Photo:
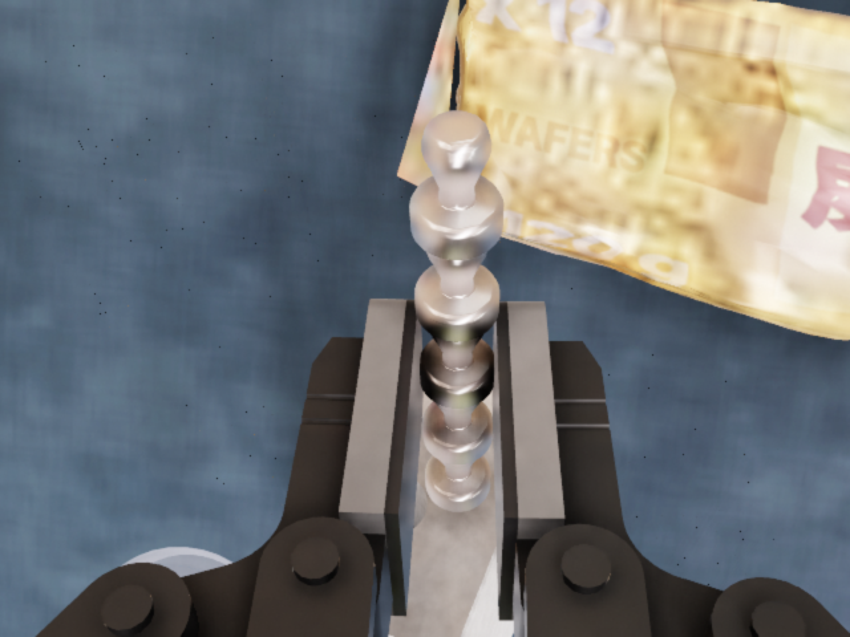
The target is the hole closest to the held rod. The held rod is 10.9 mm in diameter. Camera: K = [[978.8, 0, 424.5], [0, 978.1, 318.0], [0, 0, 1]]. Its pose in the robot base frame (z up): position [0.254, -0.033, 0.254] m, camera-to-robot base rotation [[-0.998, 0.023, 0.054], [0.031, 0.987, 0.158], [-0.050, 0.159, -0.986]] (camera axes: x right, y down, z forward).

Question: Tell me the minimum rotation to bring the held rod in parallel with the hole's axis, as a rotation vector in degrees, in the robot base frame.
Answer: [8, 0, 0]
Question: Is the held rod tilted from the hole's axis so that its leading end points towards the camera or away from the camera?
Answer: away
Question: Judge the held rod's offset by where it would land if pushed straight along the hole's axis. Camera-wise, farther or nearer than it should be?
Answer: Nearer
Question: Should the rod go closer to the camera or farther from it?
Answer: Farther
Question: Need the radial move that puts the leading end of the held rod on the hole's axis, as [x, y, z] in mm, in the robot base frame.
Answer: [12.7, -2.2, -2.6]
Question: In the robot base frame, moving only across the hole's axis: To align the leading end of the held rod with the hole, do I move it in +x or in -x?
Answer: +x
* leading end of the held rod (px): (457, 484)
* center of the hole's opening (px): (387, 503)
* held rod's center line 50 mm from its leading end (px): (457, 297)
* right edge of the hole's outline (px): (427, 501)
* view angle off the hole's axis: 35.8°
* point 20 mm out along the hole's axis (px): (381, 432)
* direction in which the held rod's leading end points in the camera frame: [0.03, 0.62, 0.79]
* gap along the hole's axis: 10.3 mm
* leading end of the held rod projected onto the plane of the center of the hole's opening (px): (458, 519)
